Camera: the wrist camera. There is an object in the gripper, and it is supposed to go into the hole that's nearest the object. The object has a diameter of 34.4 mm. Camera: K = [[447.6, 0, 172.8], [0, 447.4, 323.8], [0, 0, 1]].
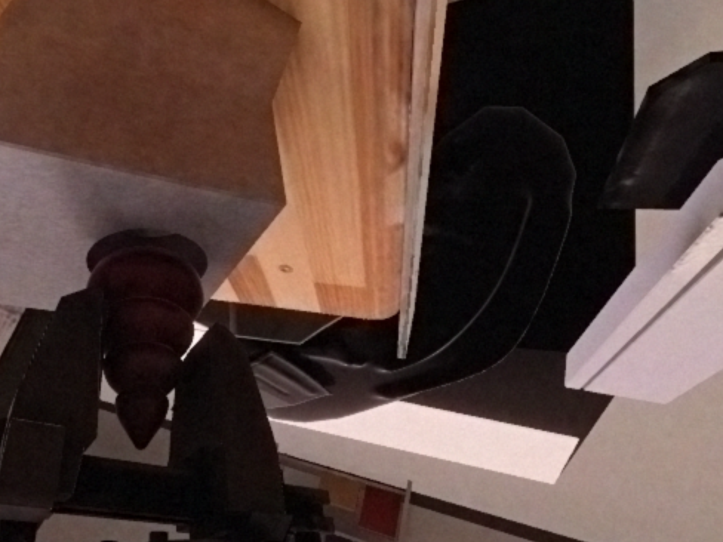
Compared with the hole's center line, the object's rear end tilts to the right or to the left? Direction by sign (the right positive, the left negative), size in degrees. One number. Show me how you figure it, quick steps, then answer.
Leading end at (145, 278)
50 mm back along its center line: (141, 439)
If it were straight, that would be at (142, 447)
The difference has a component of 1.2 px to the left
At about 4.08 px/mm, that's 1.2 / 4.08 = 0.3 mm
Its rear end leans asin(0.3 / 50) = 0° that way
Answer: 0
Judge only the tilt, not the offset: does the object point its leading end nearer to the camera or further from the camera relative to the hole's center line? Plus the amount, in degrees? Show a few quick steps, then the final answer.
If it were straight, the object would be seen about 59° from end-on
It's seen about 50° from end-on
Its rear end leans 59 - 50 = 9° nearer to the camera, so its leading end points further from the camera
Answer: Further, 9°
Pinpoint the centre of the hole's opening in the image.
(147, 265)
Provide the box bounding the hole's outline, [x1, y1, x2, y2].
[86, 228, 207, 295]
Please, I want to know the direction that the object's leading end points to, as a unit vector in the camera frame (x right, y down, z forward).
[-0.01, -0.82, 0.57]
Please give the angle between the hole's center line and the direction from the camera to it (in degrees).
57°
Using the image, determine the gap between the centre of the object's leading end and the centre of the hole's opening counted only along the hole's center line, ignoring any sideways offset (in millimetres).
4.6 mm
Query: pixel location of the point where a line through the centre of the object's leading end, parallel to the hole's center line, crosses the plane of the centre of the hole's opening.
(146, 265)
